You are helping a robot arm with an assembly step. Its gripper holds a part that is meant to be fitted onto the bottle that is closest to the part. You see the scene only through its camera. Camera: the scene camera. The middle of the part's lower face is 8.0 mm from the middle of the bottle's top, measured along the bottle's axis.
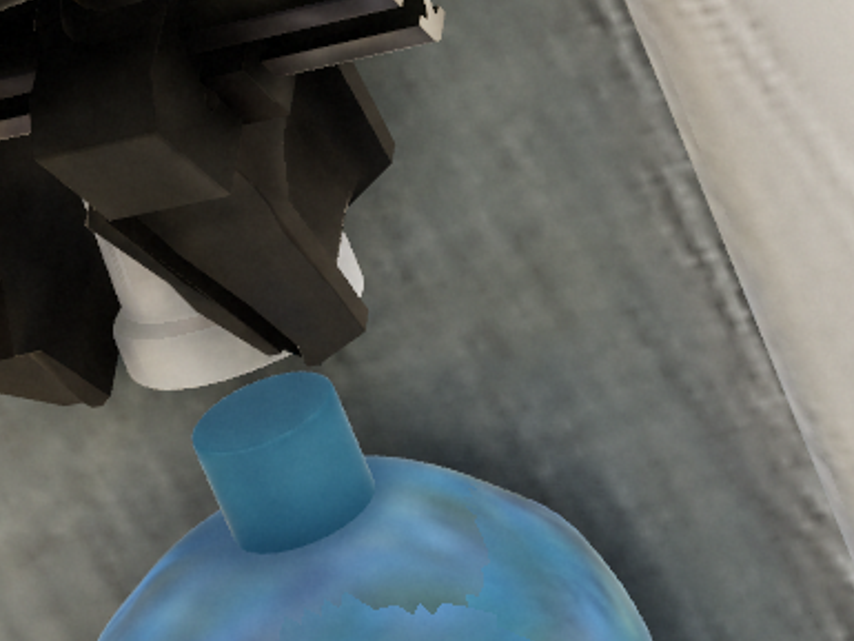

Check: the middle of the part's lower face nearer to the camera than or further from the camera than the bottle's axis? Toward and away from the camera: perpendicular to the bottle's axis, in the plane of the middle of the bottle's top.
Further

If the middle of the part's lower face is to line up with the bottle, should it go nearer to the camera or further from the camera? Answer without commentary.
Nearer

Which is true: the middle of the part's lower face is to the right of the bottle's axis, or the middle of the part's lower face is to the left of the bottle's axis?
Right

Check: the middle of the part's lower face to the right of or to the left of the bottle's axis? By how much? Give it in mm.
Right, 2 mm

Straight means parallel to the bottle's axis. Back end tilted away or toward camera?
away

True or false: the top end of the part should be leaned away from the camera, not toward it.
False

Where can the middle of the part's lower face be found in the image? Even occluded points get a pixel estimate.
[248, 330]

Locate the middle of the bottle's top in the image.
[260, 410]

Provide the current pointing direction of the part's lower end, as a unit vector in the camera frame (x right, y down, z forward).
[0.35, 0.88, 0.33]

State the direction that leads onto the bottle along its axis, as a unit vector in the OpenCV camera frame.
[0.35, 0.85, 0.40]

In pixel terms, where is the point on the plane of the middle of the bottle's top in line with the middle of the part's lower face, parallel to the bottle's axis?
[276, 396]

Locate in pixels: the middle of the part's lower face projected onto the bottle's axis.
[232, 344]

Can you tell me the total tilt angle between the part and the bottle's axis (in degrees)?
4.2°
